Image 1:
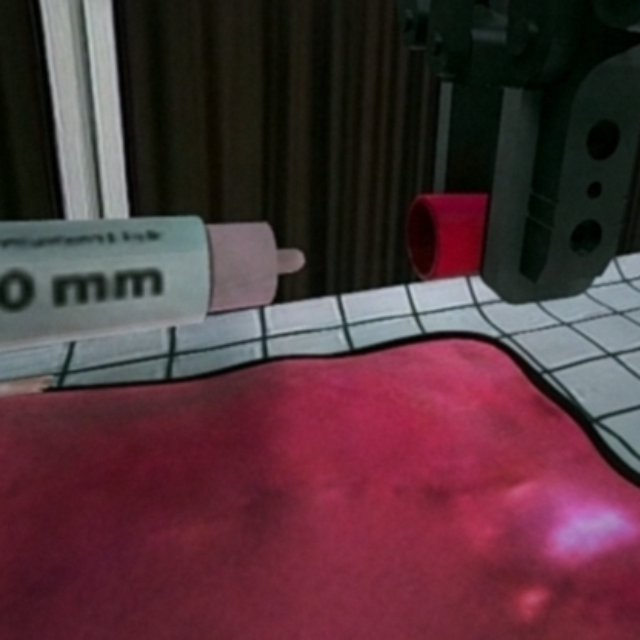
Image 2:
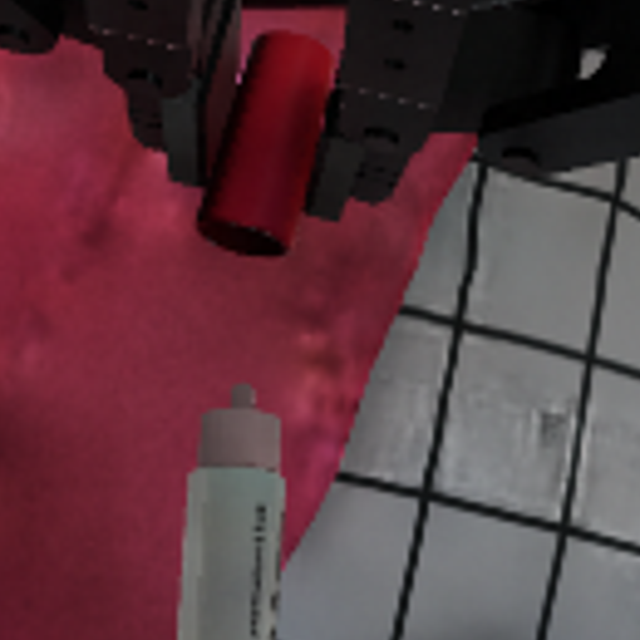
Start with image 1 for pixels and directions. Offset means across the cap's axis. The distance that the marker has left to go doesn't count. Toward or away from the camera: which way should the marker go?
Away from the camera
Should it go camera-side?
No.
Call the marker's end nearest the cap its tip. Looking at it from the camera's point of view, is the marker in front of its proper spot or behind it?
front
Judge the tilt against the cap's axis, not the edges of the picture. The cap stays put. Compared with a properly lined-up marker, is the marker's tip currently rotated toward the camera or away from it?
The tip is rotated 12° away from the camera.
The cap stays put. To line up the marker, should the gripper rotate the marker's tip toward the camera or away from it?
Rotate the tip 12° toward the camera.
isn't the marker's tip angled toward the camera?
no
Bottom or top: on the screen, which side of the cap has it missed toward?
bottom
